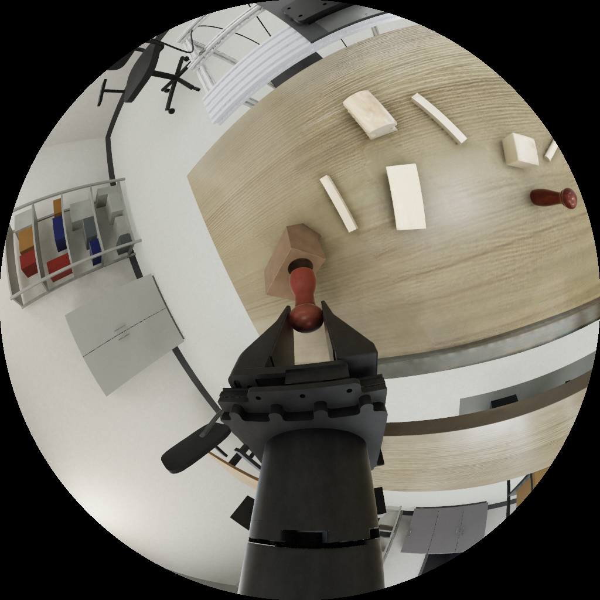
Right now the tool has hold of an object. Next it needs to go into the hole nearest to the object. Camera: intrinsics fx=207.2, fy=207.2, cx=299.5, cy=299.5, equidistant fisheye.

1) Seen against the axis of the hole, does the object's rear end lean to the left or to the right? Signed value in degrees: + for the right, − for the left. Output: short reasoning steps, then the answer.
Leading end at (302, 276)
50 mm back along its center line: (306, 321)
If it were straight, that would be at (313, 320)
The difference has a component of 6.7 px to the left
At about 1.3 px/mm, that's 6.7 / 1.3 = 5.2 mm
Its rear end leans asin(5.2 / 50) = 6° that way, so its leading end points to the right
Answer: -6

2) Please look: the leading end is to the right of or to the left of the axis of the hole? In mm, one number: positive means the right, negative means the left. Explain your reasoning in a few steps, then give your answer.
Leading end at (302, 276), hole at (300, 268)
Gap along the axis ≈ 15.9 mm
Pushed straight in, it lands at (299, 265)
Its miss has a component of 0.0 px to the left
Scale that way ≈ 1.01 px/mm
Offset = 0.0 / 1.01 = 0.0 mm
Answer: 0.0
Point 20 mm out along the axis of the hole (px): (304, 282)
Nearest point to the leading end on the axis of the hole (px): (303, 279)
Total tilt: 6°
